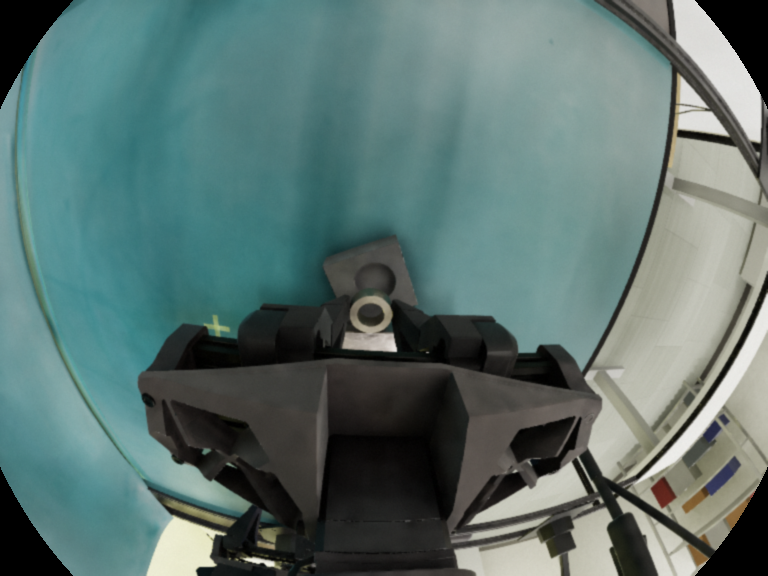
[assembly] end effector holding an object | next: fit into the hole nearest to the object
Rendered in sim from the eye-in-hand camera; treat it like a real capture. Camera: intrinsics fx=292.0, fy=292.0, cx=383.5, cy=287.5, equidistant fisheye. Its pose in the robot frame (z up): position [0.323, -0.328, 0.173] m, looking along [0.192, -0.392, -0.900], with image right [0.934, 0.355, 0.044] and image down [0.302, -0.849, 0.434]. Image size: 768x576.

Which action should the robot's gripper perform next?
Shift the object 2.9 mm to the right and 5.8 mm toward the viewer. Then slide it straight in.
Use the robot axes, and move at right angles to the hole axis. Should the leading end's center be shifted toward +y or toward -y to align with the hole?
+y
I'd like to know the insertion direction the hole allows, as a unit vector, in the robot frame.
[0.00, 0.00, -1.00]
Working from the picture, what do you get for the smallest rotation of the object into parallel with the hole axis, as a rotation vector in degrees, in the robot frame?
[0, 0, 0]
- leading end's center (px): (370, 306)
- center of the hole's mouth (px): (374, 282)
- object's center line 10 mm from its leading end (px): (370, 314)
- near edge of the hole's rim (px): (374, 262)
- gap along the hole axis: 22.2 mm
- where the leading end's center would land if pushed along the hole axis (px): (370, 290)
